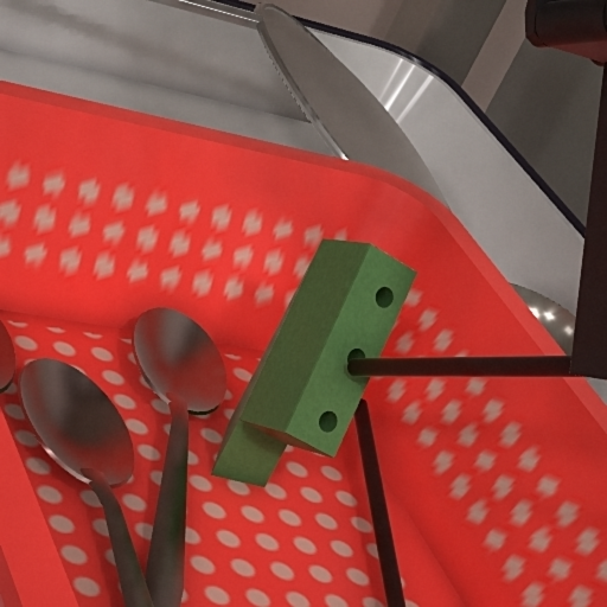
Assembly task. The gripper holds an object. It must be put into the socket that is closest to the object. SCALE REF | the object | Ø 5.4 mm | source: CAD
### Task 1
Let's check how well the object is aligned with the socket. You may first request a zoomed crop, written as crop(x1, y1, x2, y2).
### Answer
crop(280, 310, 400, 430)
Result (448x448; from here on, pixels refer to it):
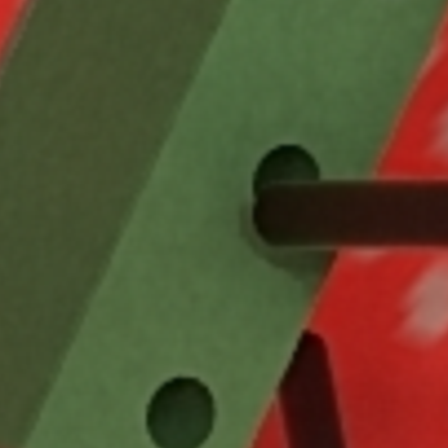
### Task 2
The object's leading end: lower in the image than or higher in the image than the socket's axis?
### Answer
Lower
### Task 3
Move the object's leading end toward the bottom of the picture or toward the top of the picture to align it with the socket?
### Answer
Up
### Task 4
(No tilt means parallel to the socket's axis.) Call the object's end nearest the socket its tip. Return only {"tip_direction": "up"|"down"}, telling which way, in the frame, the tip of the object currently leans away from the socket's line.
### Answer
{"tip_direction": "down"}
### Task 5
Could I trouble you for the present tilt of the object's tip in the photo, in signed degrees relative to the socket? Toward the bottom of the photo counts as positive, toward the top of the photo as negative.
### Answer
+7°
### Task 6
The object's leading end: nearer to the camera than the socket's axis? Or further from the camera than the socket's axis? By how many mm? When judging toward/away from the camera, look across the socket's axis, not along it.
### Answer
1.9 mm nearer
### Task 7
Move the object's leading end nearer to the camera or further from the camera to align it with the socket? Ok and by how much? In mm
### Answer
1.9 mm further
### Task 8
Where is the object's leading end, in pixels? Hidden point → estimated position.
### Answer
(279,214)
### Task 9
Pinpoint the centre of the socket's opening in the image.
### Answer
(286,184)
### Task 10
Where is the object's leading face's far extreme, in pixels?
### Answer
(308,220)
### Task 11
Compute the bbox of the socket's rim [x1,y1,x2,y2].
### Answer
[252, 144, 320, 223]
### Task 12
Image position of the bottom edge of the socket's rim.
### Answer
(278,223)
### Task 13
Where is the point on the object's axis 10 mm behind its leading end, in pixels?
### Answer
(352,214)
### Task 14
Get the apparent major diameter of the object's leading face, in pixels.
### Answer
68
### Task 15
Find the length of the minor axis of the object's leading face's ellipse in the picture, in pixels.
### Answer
57
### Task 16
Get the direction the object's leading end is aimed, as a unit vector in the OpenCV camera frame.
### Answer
[-0.53, 0.03, 0.85]
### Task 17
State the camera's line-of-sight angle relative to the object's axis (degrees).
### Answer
34
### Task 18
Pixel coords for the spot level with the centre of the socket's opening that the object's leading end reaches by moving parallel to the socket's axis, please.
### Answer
(260,210)
